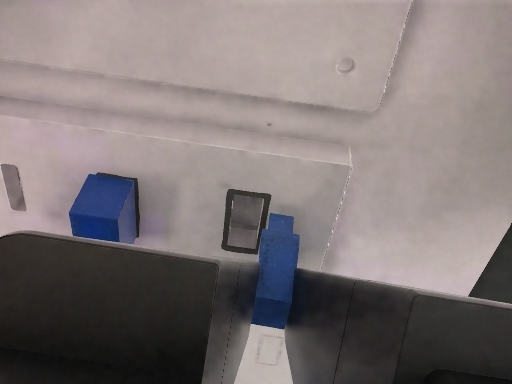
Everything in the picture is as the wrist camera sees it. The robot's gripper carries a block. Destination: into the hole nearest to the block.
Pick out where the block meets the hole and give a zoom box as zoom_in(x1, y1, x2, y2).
zoom_in(150, 174, 360, 384)
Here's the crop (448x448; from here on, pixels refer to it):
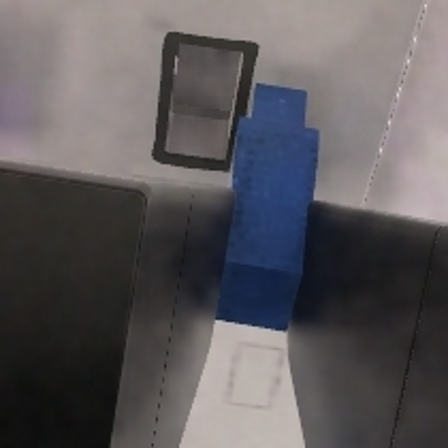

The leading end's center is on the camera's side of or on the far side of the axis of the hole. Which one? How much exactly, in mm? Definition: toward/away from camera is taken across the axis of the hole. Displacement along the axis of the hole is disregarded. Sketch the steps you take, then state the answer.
Leading end at (269, 142), hole at (202, 106)
Gap along the axis ≈ 3.8 mm
Pushed straight in, it lands at (271, 122)
Its miss has a component of 8.1 px away from the camera
Scale that way ≈ 5.46 px/mm
Offset = 8.1 / 5.46 = 1.5 mm
=> 1.5 mm to the far side

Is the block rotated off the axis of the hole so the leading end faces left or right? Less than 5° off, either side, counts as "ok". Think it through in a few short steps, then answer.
Leading end at (269, 142)
20 mm back along its center line: (260, 256)
If it were straight, that would be at (260, 266)
The difference has a component of 1.5 px left
At about 8.68 px/mm, that's 1.5 / 8.68 = 0.2 mm
Its rear end leans asin(0.2 / 20) = 1° that way, so its leading end points right
=> ok

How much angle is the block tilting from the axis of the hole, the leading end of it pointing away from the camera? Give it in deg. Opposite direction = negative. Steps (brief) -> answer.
Leading end at (269, 142)
20 mm back along its center line: (260, 256)
If it were straight, that would be at (260, 266)
The difference has a component of 9.2 px towards the camera
At about 5.52 px/mm, that's 9.2 / 5.52 = 1.7 mm
Its rear end leans asin(1.7 / 20) = 5° that way, so its leading end points away from the camera
=> 5

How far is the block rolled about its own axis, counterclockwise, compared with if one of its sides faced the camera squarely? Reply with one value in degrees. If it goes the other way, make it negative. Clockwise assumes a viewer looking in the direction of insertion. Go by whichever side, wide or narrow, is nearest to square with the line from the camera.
-6

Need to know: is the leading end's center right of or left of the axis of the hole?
Right

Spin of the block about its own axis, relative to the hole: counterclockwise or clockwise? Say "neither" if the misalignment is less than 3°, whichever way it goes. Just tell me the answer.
neither

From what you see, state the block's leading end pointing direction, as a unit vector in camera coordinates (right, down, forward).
[0.08, -0.58, 0.81]
